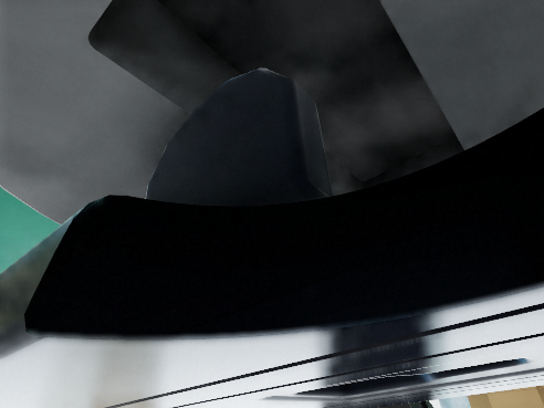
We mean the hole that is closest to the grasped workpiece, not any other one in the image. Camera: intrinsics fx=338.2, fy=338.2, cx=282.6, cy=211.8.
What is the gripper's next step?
Move the grasped workpiece 3 mm to the right and 12 mm toward the viewer. Then slide it straight in.
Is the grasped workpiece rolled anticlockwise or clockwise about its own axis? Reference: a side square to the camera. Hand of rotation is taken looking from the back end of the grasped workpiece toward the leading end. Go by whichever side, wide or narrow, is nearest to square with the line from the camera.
anticlockwise
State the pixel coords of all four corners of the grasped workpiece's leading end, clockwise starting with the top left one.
(182, 114), (239, 64), (435, 249), (396, 263)
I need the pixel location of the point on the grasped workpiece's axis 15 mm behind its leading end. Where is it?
(367, 283)
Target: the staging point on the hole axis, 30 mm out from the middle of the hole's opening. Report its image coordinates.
(408, 360)
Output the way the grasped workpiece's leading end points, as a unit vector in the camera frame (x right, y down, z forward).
[-0.08, -0.83, 0.55]
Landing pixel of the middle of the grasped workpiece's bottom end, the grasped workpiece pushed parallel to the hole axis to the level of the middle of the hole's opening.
(346, 191)
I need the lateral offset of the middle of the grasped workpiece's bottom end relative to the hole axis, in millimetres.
12
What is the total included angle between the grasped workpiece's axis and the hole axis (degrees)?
1.2
